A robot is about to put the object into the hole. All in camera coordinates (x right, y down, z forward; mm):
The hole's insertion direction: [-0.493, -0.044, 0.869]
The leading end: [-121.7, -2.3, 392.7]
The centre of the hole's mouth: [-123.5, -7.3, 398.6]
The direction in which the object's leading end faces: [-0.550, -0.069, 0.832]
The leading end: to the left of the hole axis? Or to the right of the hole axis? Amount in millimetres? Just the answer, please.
1.5 mm left
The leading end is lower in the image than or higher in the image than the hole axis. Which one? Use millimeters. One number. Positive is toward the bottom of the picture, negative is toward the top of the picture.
+4.7
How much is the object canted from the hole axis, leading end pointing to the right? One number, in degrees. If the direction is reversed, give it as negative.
-4
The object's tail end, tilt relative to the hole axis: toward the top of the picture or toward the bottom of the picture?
Down
